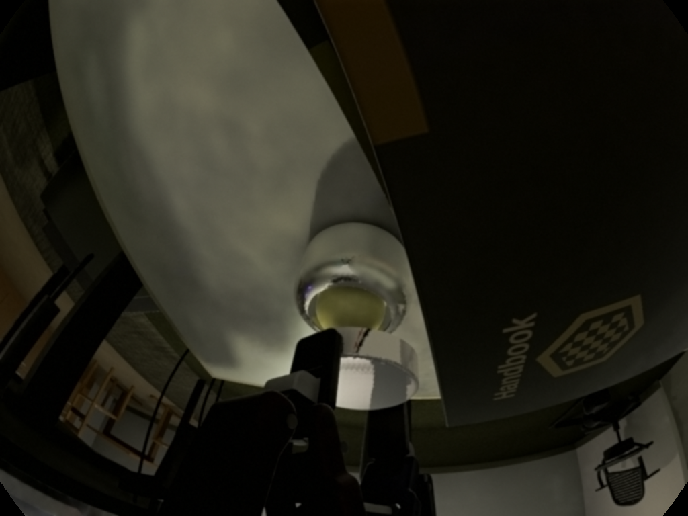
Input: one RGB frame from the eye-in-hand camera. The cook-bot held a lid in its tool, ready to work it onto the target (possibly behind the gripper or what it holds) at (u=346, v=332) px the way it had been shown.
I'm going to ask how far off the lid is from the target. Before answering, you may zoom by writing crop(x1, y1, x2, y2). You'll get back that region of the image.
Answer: crop(260, 270, 440, 450)
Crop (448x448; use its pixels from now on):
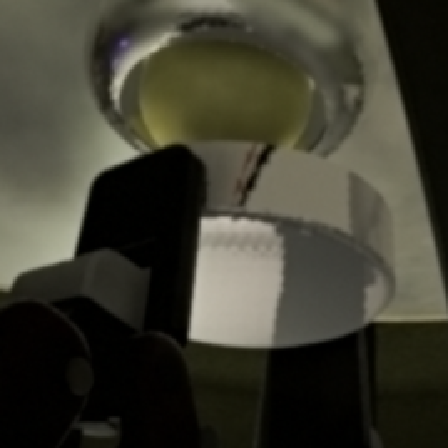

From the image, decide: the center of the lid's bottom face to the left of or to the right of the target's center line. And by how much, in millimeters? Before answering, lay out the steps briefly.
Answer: Leading end at x=242, y=231, target at x=216, y=155
Gap along the axis ≈ 19.1 mm
Pushed straight on, it lands at x=250, y=159
Its miss has a component of 34.2 px to the right
Scale that way ≈ 4.38 px/mm
Offset = 34.2 / 4.38 = 7.8 mm
Answer: right, 7.8 mm

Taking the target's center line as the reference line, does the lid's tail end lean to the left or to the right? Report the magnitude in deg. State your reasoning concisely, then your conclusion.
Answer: Leading end at x=242, y=231
10 mm back along its center line: x=237, y=272
If it were straight, that would be at x=237, y=272
The difference has a component of 0.4 px to the right
At about 4.93 px/mm, that's 0.4 / 4.93 = 0.1 mm
Its tail end leans asin(0.1 / 10) = 1° that way, so its leading end points to the left
Answer: right, 1 degree
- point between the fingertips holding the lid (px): x=243, y=234
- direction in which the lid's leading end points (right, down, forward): [0.12, -0.62, 0.78]
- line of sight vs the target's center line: 54 degrees
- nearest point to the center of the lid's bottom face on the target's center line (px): x=205, y=226
